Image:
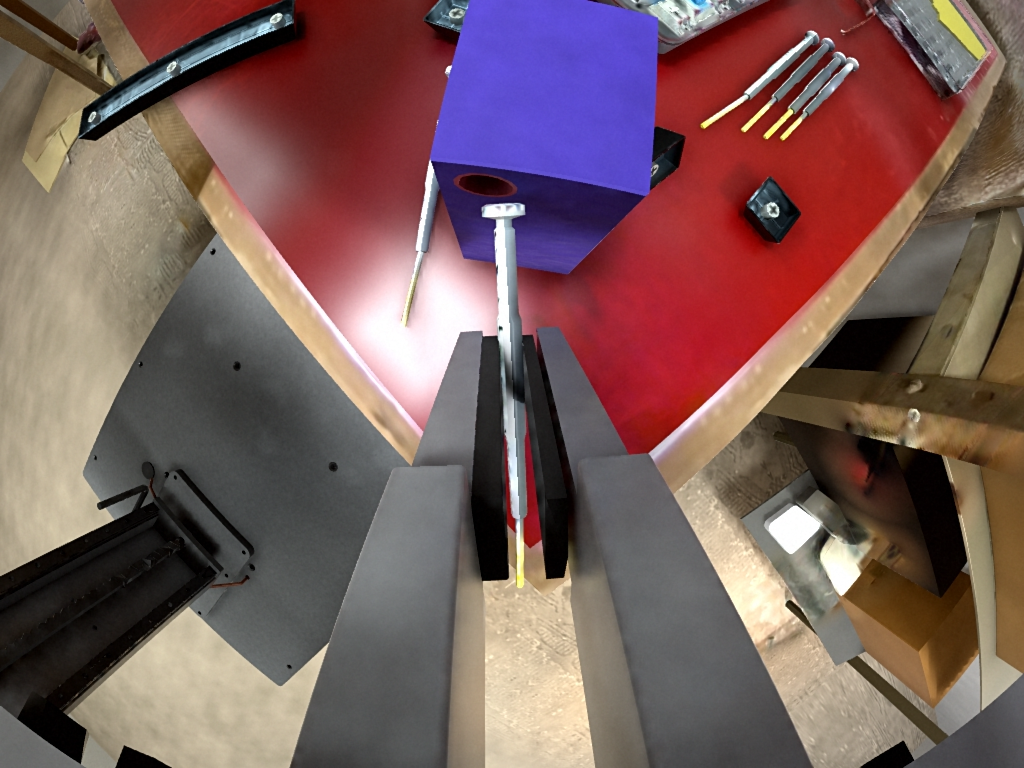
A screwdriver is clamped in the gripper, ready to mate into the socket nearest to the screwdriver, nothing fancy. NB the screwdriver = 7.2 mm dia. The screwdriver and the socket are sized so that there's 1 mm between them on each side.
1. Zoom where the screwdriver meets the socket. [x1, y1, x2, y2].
[370, 150, 630, 410]
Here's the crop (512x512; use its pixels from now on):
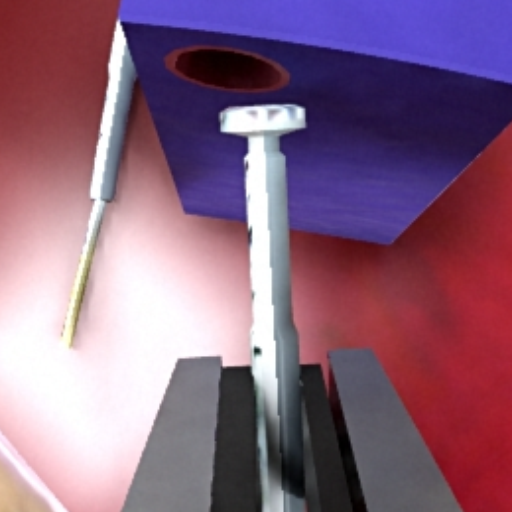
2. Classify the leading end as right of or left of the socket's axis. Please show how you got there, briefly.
Leading end at [261, 105], socket at [227, 70]
Gap along the axis ≈ 2.7 mm
Pushed straight in, it lands at [266, 76]
Its miss has a component of 40.1 px right
Scale that way ≈ 11.93 px/mm
Offset = 40.1 / 11.93 = 3.4 mm
Final answer: right
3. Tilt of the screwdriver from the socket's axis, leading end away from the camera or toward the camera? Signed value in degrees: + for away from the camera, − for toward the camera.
-18
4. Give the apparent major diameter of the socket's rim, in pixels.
109 px
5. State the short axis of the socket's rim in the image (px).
37 px
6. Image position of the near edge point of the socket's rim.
[229, 50]
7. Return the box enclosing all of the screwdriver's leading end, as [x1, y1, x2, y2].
[219, 103, 304, 107]
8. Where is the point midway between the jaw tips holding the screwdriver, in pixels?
[278, 422]
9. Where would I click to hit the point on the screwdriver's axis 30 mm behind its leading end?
[278, 440]
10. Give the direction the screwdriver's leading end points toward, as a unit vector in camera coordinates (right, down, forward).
[-0.04, -0.92, -0.39]
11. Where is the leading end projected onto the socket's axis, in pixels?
[222, 99]
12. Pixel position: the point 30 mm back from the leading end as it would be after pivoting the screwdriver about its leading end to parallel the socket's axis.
[207, 461]
